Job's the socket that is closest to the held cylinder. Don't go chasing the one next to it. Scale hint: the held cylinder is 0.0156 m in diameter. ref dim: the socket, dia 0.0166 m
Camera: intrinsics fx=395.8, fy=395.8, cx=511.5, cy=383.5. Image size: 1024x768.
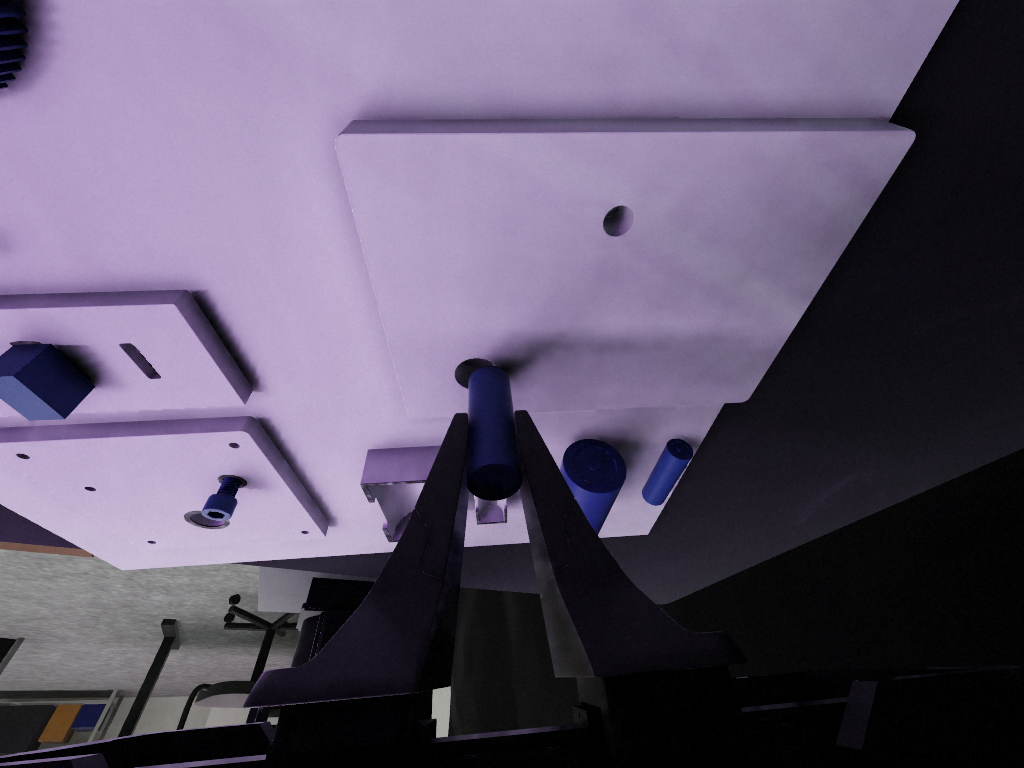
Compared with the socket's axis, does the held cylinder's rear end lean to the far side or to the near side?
near side
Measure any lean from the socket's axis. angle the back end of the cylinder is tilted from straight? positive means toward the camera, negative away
+9°
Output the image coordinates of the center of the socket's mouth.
(476, 374)
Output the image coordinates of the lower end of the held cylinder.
(489, 381)
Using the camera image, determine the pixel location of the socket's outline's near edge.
(476, 358)
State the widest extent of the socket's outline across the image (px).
43 px
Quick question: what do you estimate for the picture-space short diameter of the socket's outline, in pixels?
31 px
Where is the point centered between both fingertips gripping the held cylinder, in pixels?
(487, 419)
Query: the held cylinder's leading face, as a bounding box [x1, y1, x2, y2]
[468, 364, 509, 397]
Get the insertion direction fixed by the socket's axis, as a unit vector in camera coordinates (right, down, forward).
[-0.07, -0.71, 0.70]
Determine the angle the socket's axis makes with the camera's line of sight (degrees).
44 degrees
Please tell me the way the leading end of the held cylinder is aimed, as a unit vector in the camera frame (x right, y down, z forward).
[-0.08, -0.59, 0.80]
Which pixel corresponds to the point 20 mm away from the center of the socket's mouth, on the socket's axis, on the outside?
(477, 414)
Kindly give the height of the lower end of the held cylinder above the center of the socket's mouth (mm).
5 mm
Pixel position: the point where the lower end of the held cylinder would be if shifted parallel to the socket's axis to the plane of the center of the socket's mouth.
(488, 373)
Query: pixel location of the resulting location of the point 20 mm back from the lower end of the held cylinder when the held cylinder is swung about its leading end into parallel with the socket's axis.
(491, 422)
